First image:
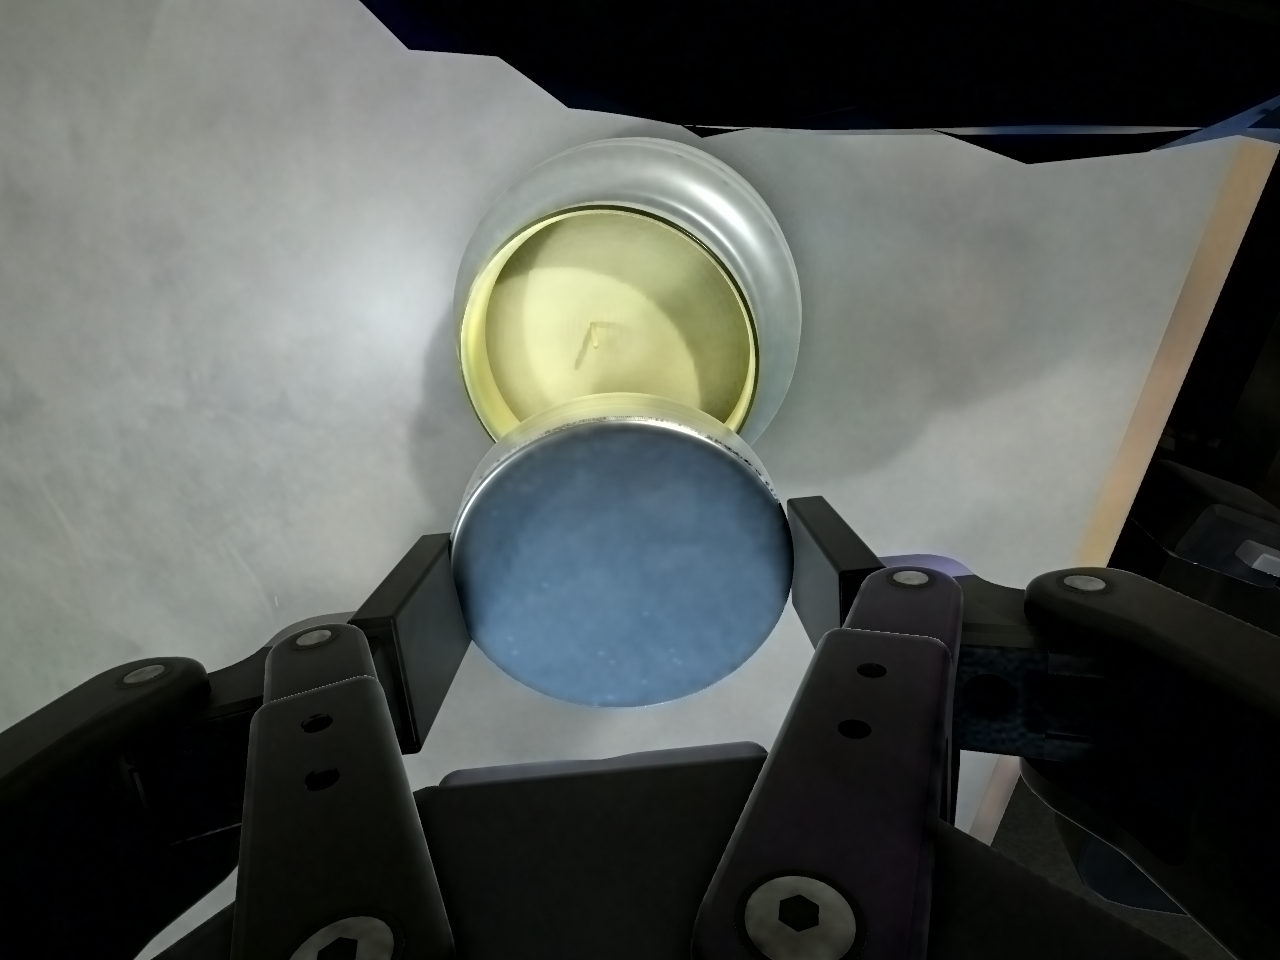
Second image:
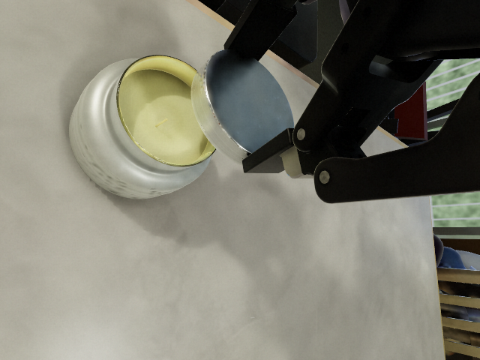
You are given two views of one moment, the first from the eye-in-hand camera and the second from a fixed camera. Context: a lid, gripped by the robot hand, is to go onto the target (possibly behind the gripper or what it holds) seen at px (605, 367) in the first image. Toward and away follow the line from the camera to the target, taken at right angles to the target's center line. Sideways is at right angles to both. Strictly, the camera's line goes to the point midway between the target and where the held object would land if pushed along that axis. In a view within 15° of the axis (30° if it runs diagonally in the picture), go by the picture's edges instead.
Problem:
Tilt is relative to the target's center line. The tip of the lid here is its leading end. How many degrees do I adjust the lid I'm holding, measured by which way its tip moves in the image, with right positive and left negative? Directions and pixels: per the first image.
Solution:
9°
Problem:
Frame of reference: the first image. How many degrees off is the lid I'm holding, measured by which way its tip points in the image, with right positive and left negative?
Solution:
-9°
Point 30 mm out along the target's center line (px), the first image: [575, 421]
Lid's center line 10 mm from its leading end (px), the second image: [252, 105]
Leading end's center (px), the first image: [621, 544]
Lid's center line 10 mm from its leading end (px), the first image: [622, 572]
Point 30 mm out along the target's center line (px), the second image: [208, 86]
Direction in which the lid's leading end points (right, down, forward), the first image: [-0.04, -0.44, 0.90]
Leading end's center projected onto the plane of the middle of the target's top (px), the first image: [628, 518]
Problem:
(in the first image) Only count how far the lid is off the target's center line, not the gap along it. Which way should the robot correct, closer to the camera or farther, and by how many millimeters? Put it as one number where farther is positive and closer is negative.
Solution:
-29.5 mm
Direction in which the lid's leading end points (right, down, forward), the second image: [-0.64, 0.29, 0.71]
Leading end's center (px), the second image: [240, 114]
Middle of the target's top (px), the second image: [177, 110]
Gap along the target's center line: 1.10 cm
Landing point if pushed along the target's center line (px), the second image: [228, 120]
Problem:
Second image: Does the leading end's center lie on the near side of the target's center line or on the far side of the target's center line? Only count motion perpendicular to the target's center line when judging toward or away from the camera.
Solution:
Far side
